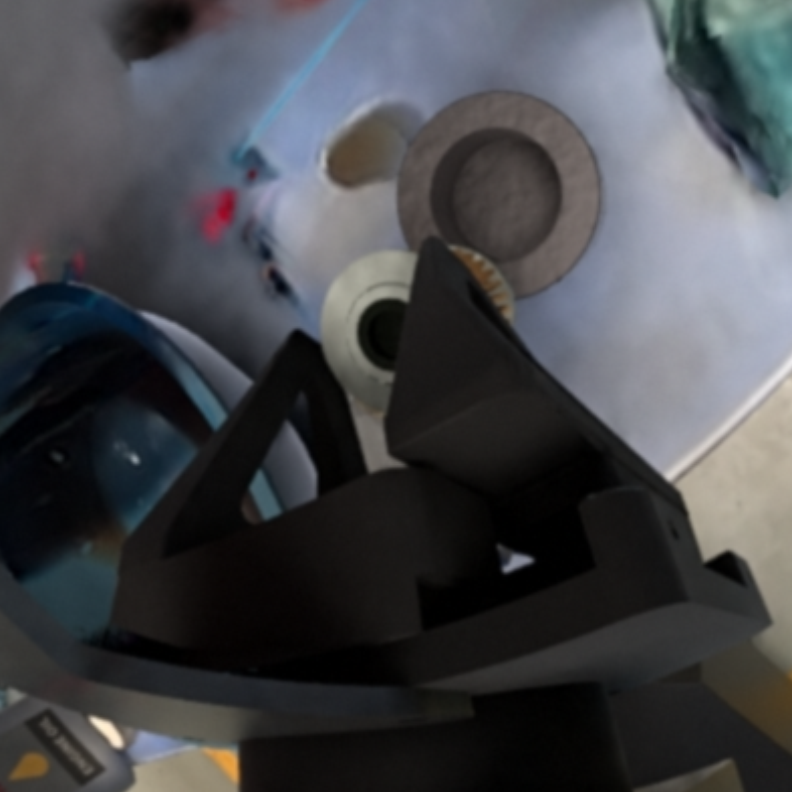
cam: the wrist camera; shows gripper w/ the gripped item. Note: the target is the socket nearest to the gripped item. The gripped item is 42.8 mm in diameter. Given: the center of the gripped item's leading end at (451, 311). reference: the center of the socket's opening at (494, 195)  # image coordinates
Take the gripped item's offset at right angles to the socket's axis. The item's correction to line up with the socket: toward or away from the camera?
Toward

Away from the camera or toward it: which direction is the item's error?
Away from the camera.

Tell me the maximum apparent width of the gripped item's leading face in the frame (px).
131 px

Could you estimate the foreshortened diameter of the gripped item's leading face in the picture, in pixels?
124 px

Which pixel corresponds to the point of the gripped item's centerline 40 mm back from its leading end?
(405, 329)

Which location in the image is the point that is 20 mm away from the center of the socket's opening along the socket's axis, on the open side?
(477, 191)

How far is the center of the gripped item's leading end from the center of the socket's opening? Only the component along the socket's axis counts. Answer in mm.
Unclear when looking along the axis: about 0 to 10 mm. A look from the side would settle it.

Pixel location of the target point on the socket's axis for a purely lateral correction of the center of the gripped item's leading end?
(492, 194)

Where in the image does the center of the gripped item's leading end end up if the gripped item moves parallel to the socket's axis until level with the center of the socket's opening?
(453, 310)

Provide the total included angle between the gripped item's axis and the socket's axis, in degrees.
0.7°
